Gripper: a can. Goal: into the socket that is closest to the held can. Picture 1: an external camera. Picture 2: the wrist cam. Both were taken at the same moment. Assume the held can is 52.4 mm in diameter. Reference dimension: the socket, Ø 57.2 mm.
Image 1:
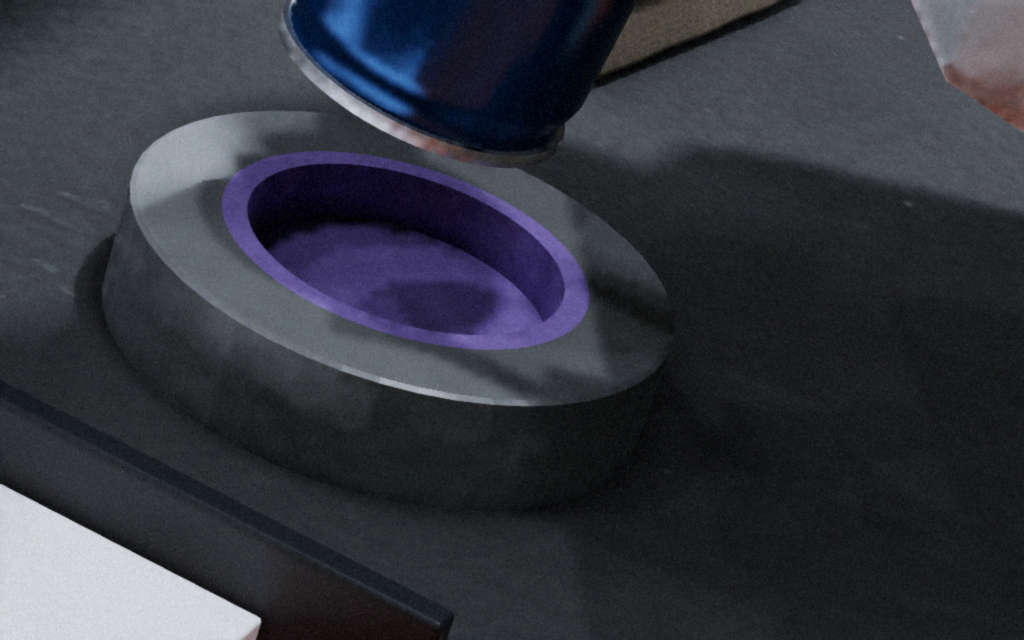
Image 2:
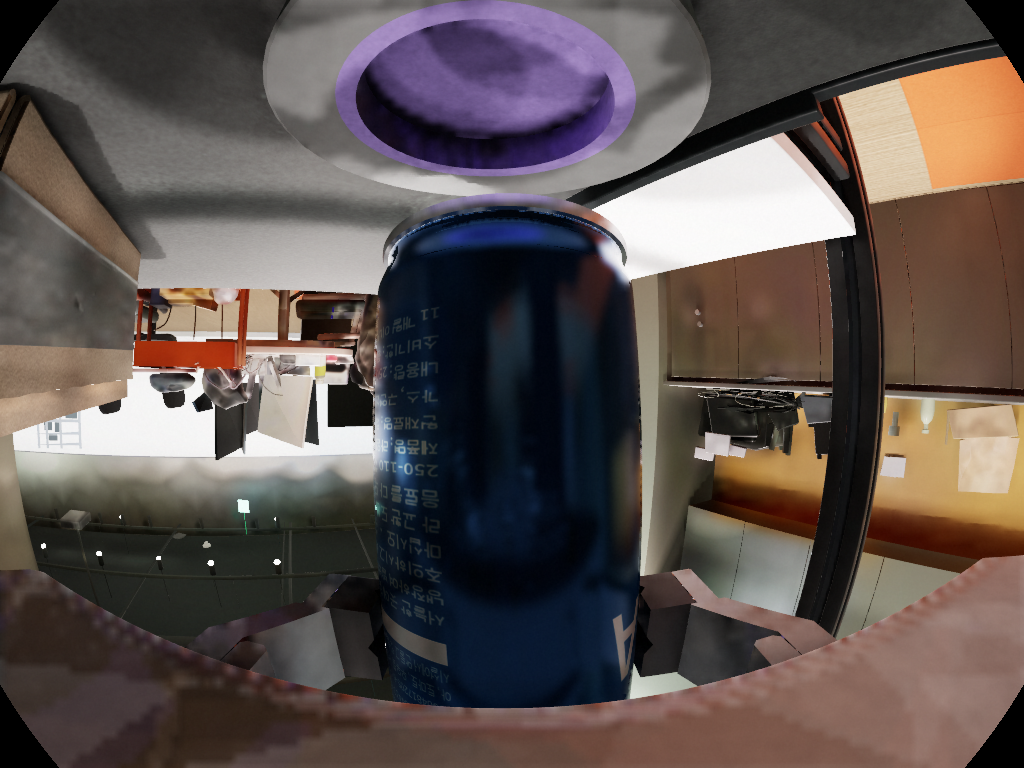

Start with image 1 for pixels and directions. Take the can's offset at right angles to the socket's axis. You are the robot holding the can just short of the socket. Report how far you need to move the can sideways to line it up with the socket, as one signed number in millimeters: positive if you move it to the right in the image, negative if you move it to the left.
+6.6 mm

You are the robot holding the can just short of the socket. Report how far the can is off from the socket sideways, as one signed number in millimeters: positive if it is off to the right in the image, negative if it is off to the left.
-6.6 mm

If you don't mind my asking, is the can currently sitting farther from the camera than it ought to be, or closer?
closer

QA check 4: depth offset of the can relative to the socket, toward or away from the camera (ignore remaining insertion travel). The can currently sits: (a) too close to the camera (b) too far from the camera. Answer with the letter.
a

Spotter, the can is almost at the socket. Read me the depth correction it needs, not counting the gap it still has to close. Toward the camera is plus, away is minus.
-6.5 mm

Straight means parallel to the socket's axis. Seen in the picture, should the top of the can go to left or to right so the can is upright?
left

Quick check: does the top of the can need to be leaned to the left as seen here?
Yes.

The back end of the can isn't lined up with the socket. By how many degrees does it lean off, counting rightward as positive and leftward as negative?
+8°
